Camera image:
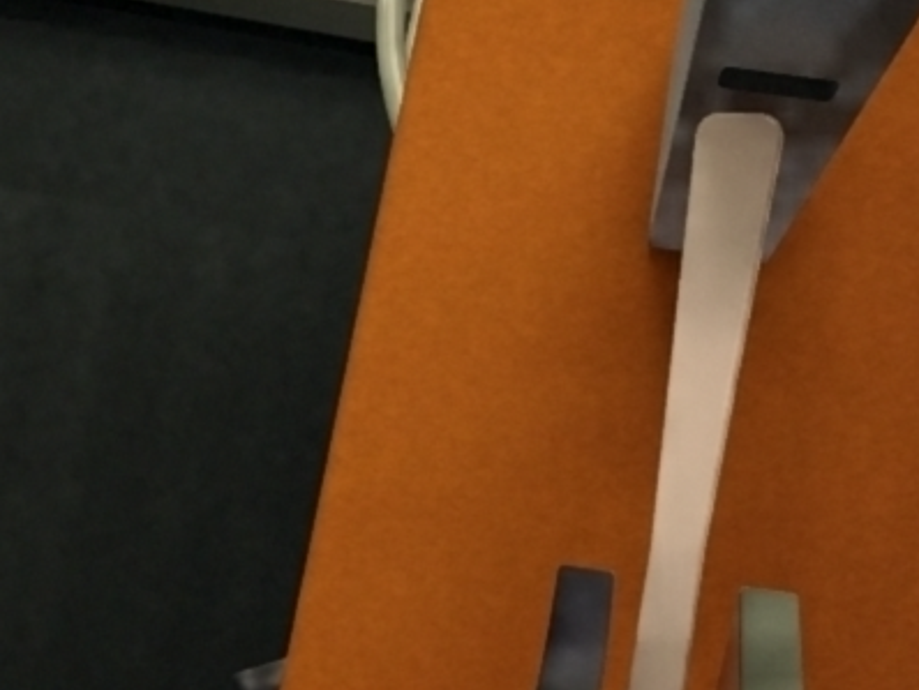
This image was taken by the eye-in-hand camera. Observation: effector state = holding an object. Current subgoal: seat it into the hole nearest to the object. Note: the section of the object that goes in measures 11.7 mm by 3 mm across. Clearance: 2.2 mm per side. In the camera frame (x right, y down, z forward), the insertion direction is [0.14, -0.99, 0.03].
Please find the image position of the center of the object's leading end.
[742, 115]
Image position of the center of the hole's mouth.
[777, 84]
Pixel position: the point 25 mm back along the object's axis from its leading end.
[715, 296]
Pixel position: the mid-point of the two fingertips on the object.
[664, 641]
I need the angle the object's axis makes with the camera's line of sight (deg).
68
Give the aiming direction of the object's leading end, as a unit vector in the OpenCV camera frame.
[0.15, -0.99, 0.05]
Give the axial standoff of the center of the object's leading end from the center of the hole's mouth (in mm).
5.6
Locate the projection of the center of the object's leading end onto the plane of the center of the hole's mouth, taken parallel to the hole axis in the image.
[748, 75]
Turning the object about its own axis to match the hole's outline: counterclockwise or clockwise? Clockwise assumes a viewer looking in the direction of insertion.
clockwise
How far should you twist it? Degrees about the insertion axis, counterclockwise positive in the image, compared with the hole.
-17
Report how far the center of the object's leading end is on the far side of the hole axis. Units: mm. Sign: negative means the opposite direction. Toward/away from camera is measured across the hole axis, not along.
-2.1
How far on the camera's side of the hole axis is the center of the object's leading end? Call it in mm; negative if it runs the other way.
2.1
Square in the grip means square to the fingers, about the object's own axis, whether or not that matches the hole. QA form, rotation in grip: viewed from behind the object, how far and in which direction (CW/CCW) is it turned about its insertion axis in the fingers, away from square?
16° CCW
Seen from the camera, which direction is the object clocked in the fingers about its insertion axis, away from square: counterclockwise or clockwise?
counterclockwise
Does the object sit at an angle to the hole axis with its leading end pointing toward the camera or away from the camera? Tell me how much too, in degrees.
1 degree away
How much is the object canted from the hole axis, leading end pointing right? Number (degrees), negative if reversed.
1
